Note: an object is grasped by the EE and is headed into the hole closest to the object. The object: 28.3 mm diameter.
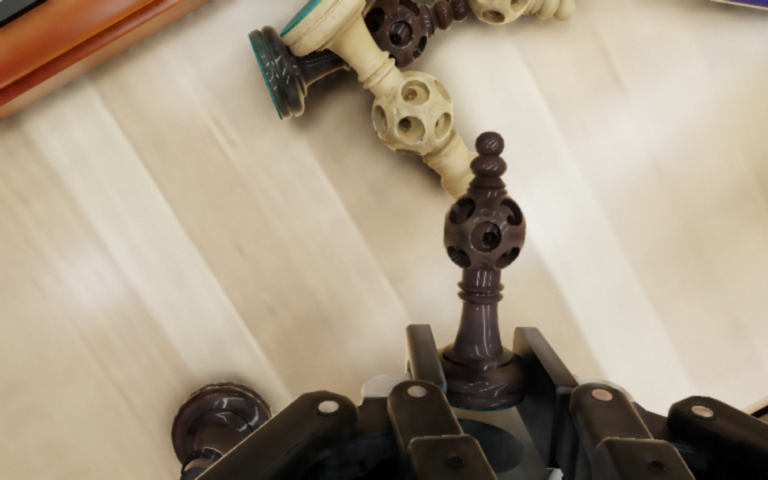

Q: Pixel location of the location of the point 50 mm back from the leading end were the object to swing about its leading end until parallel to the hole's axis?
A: x=493, y=206
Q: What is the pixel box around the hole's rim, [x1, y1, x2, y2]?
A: [413, 418, 524, 474]
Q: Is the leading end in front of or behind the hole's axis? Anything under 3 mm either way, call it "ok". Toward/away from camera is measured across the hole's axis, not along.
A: behind
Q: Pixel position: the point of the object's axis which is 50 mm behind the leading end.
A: x=483, y=206
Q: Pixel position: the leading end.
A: x=475, y=388
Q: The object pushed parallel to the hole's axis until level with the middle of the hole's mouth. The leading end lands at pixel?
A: x=471, y=434
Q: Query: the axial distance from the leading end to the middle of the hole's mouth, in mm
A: 13 mm
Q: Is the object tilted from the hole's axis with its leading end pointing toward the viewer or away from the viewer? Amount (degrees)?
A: away, 1°
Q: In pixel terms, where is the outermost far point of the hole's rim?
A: x=470, y=419
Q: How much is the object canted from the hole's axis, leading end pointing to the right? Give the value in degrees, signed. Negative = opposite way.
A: +3
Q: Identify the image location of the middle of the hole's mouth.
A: x=467, y=443
